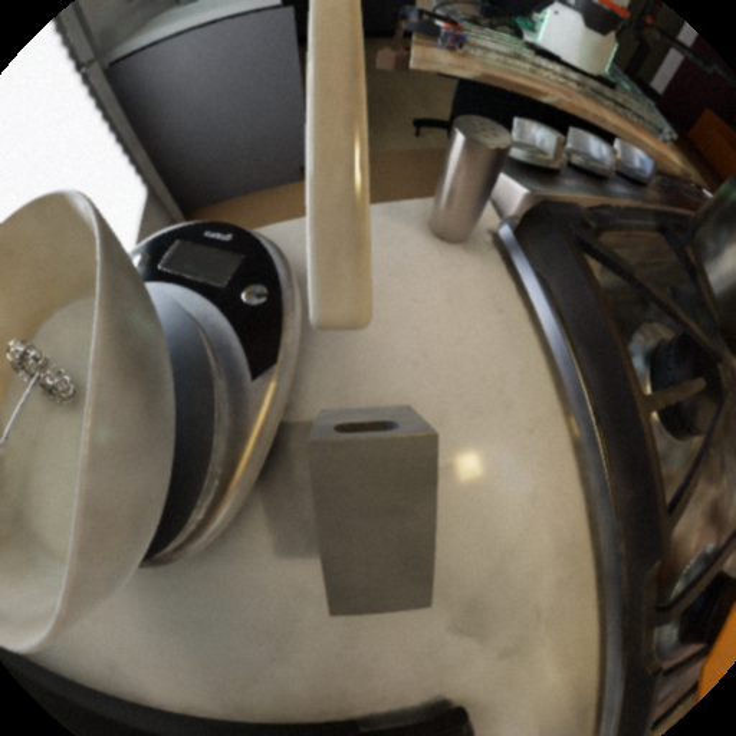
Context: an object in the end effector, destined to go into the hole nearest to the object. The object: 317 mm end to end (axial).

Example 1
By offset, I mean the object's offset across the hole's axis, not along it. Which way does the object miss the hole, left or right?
left
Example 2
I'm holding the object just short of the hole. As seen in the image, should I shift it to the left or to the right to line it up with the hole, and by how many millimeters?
To the right, 4.9 mm
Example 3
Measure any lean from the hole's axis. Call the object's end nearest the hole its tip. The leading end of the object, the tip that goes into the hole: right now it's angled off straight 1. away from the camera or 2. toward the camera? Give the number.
1
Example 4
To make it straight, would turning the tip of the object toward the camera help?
Yes
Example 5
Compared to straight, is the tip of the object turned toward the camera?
No
